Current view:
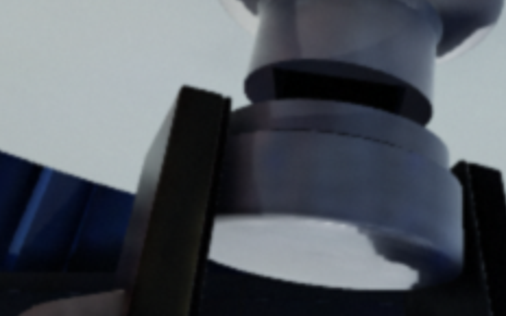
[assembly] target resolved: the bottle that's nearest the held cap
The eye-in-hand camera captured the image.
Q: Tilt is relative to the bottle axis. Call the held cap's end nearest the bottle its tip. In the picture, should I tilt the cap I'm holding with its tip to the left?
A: No
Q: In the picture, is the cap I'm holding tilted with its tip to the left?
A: Yes
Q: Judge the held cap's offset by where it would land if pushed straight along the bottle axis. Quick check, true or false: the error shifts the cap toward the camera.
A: True
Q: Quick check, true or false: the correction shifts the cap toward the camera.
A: False
